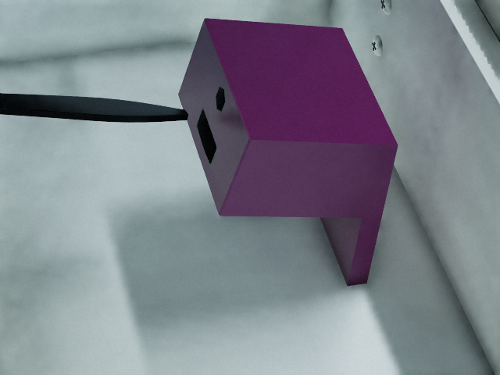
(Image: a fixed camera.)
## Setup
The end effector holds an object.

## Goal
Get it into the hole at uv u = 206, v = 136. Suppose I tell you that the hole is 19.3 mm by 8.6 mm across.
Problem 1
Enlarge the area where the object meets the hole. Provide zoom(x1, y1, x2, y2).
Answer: zoom(50, 0, 250, 200)
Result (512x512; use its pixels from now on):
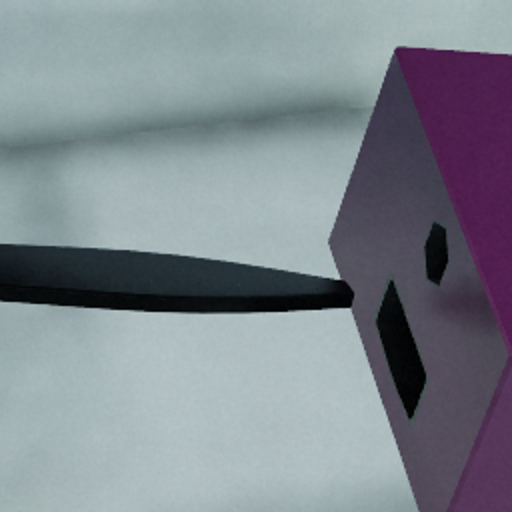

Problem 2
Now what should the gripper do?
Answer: Tilt the object's tail end 3° farther from the camera, pivoting on its leading end. Twist it 15° clockwise, as seen from its tail end. Move the object 7.0 mm down in the image. Then slide it straight in.

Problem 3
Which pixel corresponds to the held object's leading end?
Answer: (349, 294)

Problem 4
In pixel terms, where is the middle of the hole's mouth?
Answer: (400, 350)

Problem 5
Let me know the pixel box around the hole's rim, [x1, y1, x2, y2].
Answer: [377, 279, 425, 419]

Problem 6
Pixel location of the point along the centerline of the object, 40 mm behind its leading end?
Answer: (56, 278)

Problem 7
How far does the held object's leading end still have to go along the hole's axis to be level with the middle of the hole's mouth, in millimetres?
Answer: 6.8 mm

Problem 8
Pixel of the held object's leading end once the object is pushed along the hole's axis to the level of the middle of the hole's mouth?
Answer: (398, 296)

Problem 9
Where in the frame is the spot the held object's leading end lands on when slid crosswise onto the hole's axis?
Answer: (351, 348)
